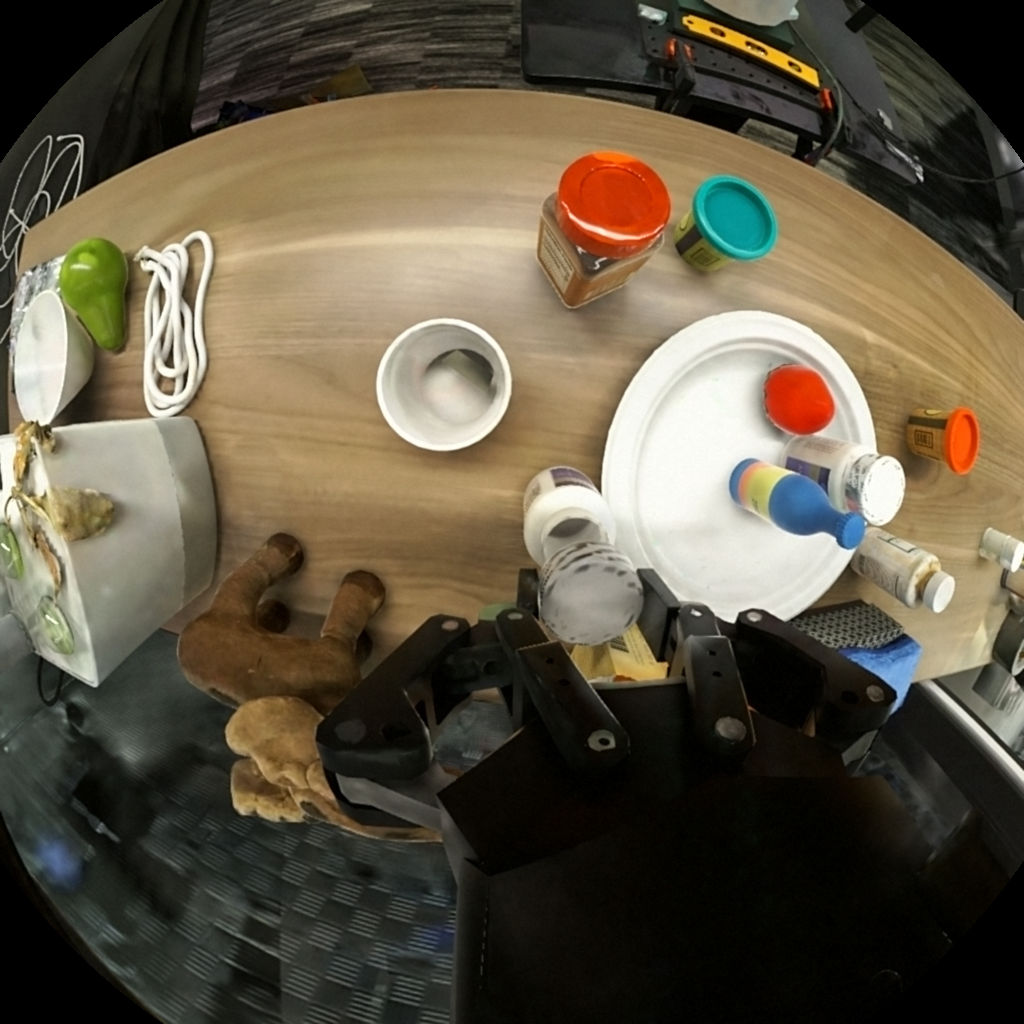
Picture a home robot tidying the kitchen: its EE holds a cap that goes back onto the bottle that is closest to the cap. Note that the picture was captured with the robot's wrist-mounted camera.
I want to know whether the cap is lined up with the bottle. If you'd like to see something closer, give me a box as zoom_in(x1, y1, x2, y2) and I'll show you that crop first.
zoom_in(510, 490, 680, 660)
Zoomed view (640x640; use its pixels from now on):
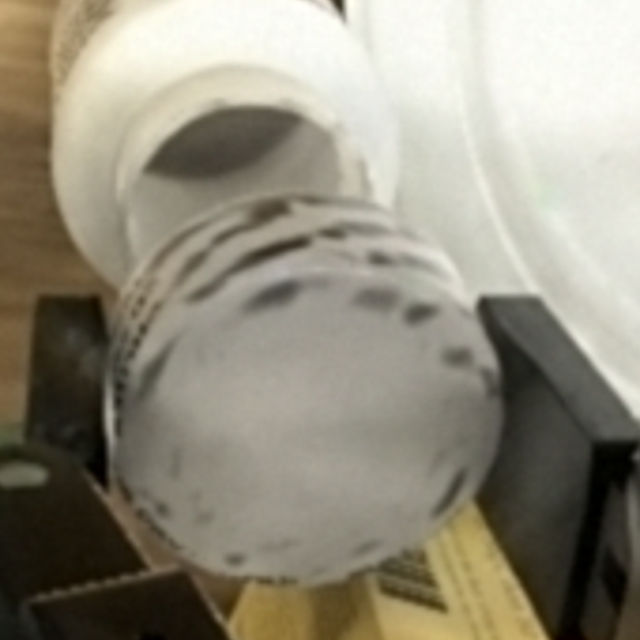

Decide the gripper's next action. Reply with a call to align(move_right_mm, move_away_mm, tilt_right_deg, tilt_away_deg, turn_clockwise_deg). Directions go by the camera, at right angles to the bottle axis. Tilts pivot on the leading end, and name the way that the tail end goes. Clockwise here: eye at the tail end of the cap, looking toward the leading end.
align(0.1, -5.5, 2, -6, 0)
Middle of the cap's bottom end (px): (288, 346)
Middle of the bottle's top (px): (247, 219)
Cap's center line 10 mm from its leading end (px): (301, 398)
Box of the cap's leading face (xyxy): [105, 183, 466, 491]
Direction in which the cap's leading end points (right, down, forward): [0.03, -0.37, 0.93]
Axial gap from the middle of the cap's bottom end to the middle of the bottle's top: 24.1 mm
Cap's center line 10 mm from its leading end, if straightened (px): (302, 388)
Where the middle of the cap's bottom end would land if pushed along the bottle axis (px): (260, 260)
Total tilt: 6°
